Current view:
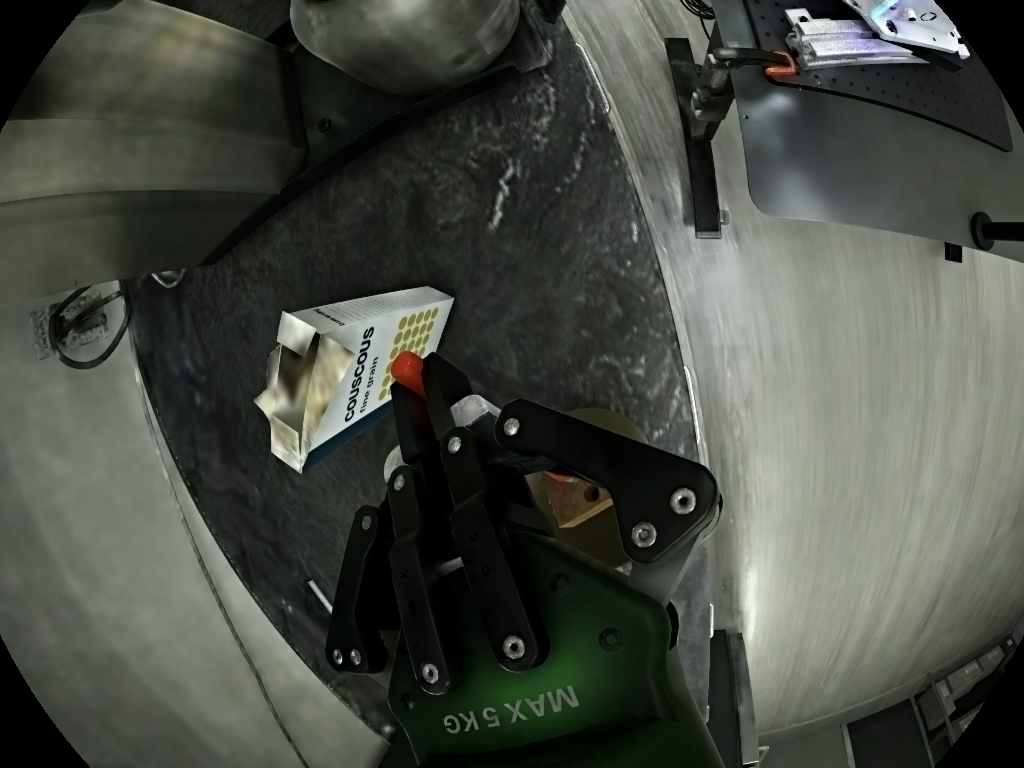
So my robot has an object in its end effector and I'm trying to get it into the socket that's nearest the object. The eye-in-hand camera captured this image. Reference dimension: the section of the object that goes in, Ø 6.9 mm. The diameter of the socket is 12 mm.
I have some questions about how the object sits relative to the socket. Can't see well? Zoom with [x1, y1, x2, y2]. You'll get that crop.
[540, 430, 640, 530]
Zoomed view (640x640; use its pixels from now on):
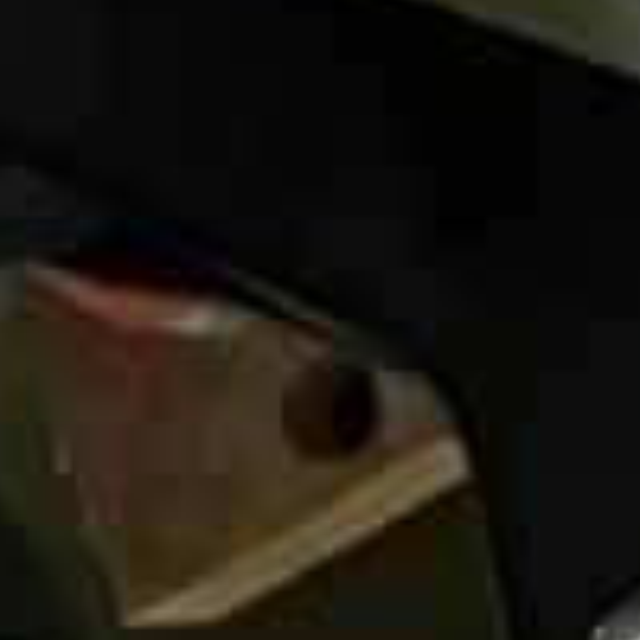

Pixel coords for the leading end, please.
[248, 332]

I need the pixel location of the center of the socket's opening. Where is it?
[328, 407]

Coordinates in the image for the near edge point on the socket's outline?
[378, 414]

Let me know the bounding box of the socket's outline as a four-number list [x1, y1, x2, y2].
[280, 353, 378, 461]

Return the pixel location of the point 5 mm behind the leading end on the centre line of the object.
[226, 318]

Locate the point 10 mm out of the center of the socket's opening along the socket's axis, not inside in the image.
[285, 402]

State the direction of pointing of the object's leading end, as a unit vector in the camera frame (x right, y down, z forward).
[0.55, 0.46, 0.69]

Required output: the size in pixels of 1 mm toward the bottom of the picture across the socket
9.1

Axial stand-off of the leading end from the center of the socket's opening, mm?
28.6 mm

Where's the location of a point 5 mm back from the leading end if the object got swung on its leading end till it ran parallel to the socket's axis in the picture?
[223, 328]

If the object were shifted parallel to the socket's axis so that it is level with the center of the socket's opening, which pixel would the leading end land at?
[376, 351]

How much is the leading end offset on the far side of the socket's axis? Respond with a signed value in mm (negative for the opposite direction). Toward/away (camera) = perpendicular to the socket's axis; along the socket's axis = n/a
-4.7

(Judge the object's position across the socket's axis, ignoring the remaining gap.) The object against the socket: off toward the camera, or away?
toward the camera

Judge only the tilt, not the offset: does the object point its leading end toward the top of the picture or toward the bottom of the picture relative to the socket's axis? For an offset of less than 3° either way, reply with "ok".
Down

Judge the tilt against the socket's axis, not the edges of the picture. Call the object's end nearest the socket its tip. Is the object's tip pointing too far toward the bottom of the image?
Yes

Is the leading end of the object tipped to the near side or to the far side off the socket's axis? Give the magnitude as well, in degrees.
Unclear from this view: somewhere between 12° to the near side and 18° to the far side. A closer look or another angle would help.

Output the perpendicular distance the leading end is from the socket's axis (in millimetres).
8.2 mm
